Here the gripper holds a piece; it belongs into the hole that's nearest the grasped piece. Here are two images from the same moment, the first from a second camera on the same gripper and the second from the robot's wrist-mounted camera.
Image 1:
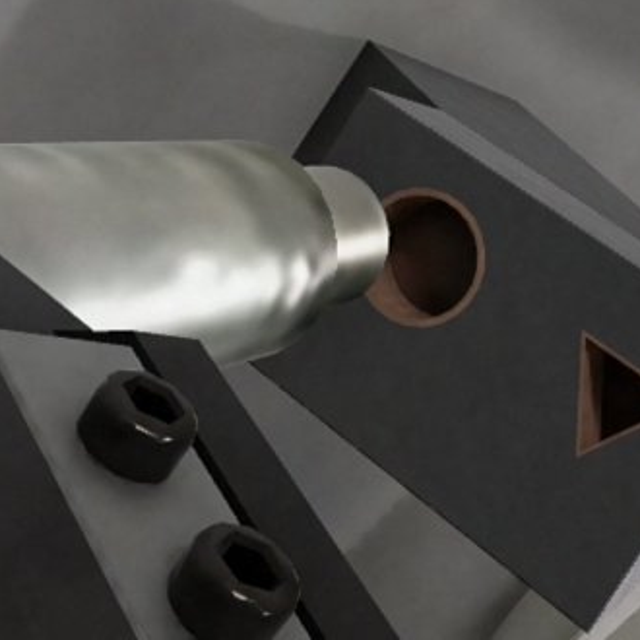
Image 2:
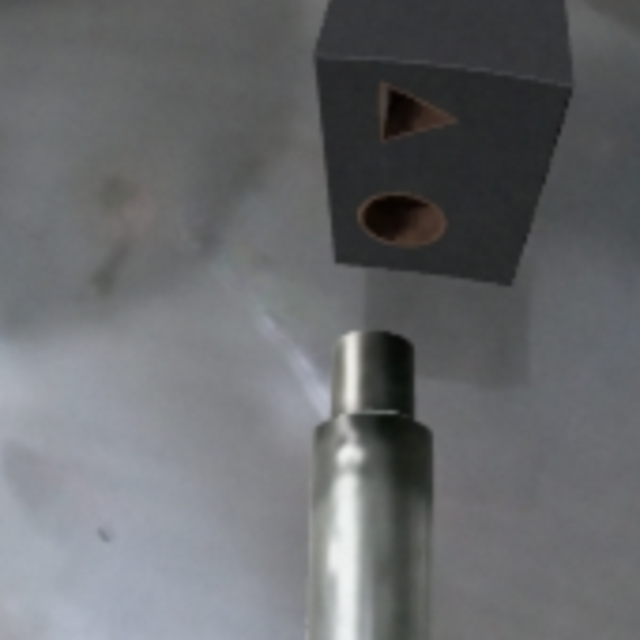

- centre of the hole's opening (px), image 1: (418, 256)
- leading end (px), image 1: (324, 236)
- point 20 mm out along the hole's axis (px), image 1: (364, 254)
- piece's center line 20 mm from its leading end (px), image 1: (235, 249)
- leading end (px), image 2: (372, 350)
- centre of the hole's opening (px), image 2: (401, 220)
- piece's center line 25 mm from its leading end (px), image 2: (372, 465)
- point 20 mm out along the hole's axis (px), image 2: (392, 290)
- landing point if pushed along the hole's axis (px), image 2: (391, 219)
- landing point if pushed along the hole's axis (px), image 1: (426, 243)

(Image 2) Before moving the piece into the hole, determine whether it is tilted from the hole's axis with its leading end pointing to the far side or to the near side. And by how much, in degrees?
0 deg

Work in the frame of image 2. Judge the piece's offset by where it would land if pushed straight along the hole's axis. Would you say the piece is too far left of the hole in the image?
Yes

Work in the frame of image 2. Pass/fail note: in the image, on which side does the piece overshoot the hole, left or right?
Left

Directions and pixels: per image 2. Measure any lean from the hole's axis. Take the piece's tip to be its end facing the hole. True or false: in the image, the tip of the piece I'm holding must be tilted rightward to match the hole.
True

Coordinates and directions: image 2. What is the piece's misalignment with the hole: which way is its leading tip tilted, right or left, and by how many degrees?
Left, 7 degrees

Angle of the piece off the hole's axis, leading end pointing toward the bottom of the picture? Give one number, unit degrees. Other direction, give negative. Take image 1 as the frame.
-6
